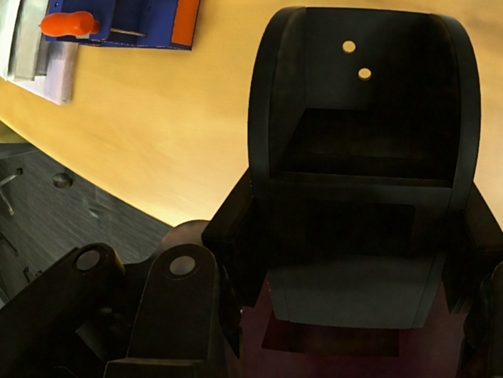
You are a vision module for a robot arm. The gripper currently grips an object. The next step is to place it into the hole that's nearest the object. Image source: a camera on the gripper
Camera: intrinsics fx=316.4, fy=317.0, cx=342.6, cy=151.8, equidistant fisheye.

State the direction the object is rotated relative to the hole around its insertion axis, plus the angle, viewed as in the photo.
counterclockwise, 2°
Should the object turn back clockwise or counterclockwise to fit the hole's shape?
clockwise
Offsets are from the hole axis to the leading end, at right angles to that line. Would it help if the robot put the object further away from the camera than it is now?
No
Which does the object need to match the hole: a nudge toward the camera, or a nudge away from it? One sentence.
It needs a nudge toward the camera.
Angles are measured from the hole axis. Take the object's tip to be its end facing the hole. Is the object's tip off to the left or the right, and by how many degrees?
The left, 8°
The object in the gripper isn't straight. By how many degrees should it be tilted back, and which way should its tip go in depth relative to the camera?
2°, tip toward the camera
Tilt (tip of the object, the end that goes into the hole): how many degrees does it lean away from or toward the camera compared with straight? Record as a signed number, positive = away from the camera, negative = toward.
2°
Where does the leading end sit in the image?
(352, 272)
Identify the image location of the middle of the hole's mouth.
(336, 299)
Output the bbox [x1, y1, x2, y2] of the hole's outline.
[260, 254, 400, 356]
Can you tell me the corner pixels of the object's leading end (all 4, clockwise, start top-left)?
(299, 226), (410, 232), (424, 329), (275, 320)
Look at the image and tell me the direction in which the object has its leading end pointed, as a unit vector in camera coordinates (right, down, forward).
[-0.03, 0.89, 0.46]
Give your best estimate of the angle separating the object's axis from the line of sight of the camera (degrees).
41
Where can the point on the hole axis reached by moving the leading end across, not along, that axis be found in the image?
(331, 279)
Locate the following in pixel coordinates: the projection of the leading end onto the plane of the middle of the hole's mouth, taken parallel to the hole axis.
(355, 293)
